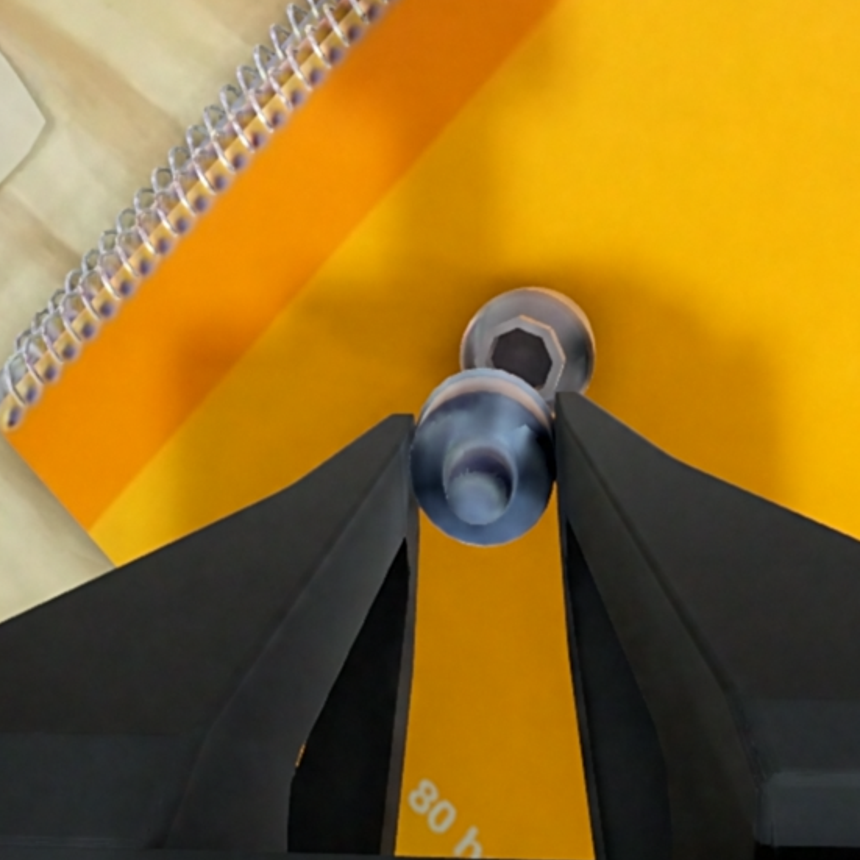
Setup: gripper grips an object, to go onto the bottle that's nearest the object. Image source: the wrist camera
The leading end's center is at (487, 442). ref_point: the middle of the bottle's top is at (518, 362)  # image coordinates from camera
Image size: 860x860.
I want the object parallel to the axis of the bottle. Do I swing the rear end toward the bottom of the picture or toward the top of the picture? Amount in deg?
up, 4°
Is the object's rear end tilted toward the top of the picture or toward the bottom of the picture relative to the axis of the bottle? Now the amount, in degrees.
down, 4°
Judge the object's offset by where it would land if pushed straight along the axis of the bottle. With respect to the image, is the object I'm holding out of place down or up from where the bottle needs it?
down
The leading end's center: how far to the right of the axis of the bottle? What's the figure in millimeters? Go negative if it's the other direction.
-1
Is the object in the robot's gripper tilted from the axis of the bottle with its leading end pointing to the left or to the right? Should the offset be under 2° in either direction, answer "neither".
left
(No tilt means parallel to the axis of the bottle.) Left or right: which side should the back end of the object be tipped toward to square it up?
Left
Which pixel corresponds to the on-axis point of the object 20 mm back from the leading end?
(480, 488)
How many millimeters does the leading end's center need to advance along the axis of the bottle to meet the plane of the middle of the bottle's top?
Can't tell exactly from nearly end-on: roughly 17 to 34 mm. A side view would help.
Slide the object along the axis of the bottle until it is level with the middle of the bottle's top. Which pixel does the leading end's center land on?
(510, 411)
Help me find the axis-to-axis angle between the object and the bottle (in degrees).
6°
